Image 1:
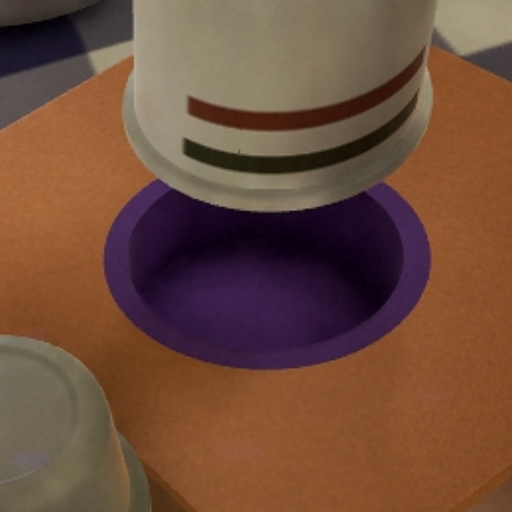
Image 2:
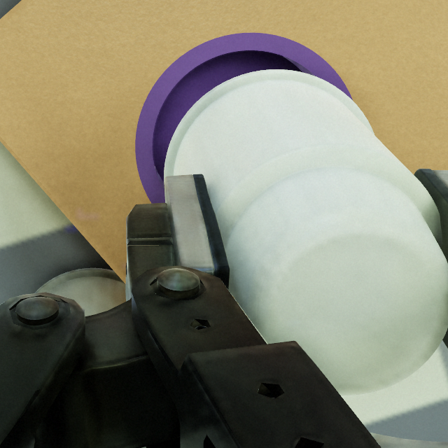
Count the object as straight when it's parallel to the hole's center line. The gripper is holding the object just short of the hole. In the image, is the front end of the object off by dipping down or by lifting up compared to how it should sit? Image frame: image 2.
up
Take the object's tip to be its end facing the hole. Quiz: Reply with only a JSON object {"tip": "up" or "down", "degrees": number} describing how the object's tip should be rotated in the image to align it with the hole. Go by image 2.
{"tip": "down", "degrees": 5}
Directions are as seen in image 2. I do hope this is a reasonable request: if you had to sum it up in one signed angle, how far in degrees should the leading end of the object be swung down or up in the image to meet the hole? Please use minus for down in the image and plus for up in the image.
-5°
